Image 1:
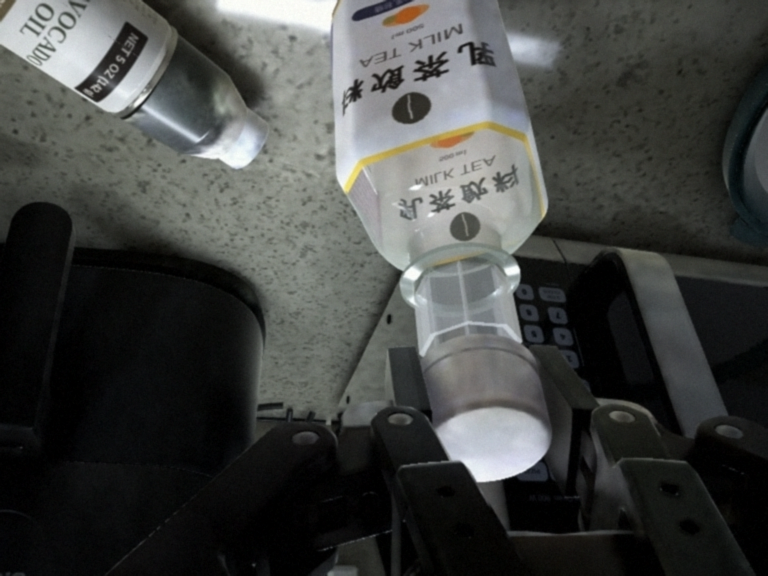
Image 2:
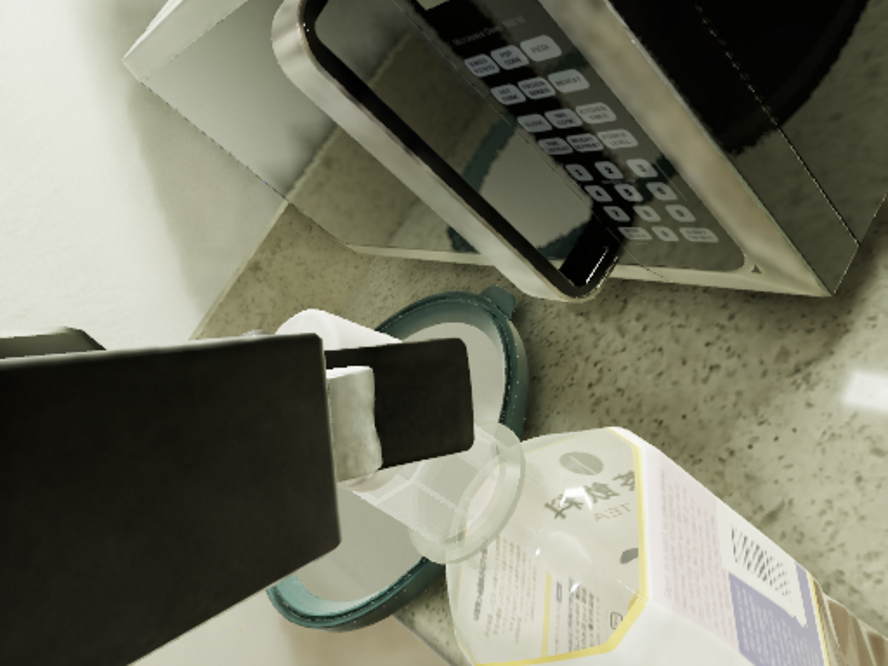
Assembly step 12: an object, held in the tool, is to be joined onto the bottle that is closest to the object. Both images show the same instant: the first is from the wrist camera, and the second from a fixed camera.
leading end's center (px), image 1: [474, 375]
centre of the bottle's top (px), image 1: [470, 348]
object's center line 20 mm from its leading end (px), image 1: [485, 440]
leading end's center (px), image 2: [377, 415]
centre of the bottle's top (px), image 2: [394, 444]
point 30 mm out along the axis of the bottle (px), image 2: [279, 368]
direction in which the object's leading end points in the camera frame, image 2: [0.72, 0.34, 0.61]
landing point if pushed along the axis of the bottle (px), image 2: [399, 430]
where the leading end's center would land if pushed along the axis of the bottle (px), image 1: [471, 354]
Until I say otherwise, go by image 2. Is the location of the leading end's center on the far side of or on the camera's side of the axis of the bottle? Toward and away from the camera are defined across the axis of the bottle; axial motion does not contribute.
far side
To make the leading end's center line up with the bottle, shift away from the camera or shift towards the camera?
towards
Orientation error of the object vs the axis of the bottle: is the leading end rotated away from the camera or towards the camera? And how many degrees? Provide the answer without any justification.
away, 5.9°
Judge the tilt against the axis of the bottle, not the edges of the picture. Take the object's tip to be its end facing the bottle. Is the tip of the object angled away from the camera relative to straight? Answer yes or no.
yes
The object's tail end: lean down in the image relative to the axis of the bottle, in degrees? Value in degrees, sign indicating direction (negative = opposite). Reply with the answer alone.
11.8
